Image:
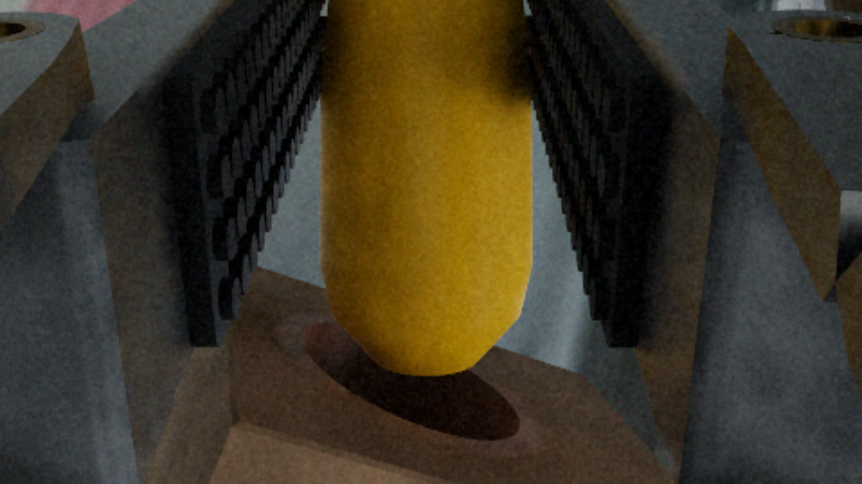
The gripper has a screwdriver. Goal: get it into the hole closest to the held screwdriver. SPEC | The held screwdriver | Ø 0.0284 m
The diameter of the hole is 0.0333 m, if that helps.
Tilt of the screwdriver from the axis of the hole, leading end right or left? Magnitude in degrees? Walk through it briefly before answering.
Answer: Leading end at (426, 358)
30 mm back along its center line: (423, 141)
If it were straight, that would be at (514, 157)
The difference has a component of 89.1 px left
At about 7.6 px/mm, that's 89.1 / 7.6 = 11.7 mm
Its tail end leans asin(11.7 / 30) = 23° that way, so its leading end points right
Final answer: right, 23°

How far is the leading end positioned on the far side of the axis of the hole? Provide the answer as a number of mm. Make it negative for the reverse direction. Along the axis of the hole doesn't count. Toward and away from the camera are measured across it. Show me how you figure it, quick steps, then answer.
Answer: Leading end at (426, 358), hole at (411, 377)
Gap along the axis ≈ 4.7 mm
Pushed straight in, it lands at (413, 388)
Its miss has a component of 9.1 px towards the camera
Scale that way ≈ 2.27 px/mm
Offset = 9.1 / 2.27 = 4.0 mm
Final answer: -4.0

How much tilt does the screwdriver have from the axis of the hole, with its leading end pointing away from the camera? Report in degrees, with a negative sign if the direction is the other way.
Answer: +5

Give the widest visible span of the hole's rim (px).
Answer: 236 px

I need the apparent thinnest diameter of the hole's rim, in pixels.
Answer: 74 px

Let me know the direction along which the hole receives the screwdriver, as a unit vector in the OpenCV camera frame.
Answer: [-0.38, 0.91, 0.18]

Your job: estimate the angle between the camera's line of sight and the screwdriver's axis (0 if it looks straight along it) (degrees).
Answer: 70°

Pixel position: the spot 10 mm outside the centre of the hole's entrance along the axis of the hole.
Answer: (439, 314)

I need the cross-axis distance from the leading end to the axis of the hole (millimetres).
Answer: 4.1 mm
